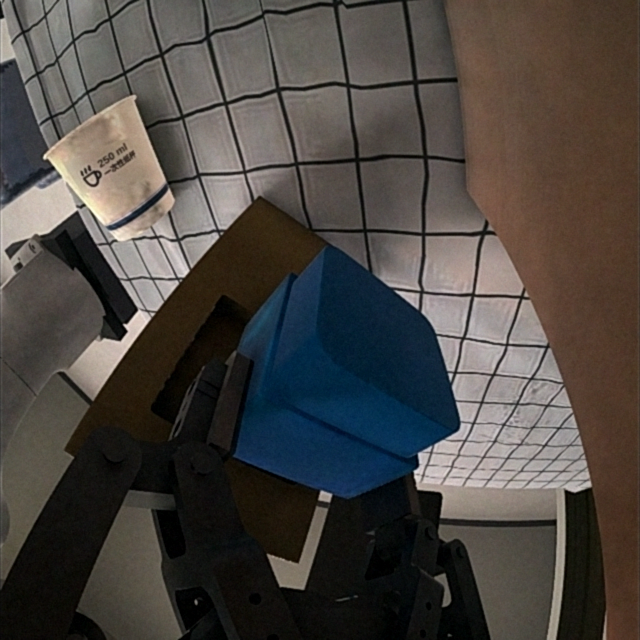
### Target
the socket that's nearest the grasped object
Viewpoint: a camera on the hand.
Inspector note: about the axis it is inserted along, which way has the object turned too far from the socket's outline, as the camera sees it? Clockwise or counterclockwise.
counterclockwise

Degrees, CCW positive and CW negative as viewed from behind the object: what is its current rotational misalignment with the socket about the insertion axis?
5°

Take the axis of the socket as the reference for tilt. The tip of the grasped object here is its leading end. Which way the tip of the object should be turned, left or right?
It should be turned to the right.

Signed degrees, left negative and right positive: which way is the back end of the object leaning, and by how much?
+7°

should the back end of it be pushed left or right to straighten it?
left

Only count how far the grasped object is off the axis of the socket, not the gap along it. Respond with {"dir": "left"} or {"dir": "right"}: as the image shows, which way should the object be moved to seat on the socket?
{"dir": "left"}

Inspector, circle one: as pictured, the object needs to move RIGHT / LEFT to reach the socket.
Left

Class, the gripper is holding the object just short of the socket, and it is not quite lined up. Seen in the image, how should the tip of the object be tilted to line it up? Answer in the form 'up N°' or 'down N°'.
up 12°

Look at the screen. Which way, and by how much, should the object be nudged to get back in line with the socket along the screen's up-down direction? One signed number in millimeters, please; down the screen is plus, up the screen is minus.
-12 mm

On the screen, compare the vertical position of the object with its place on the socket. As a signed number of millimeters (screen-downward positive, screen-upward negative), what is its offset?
+12 mm
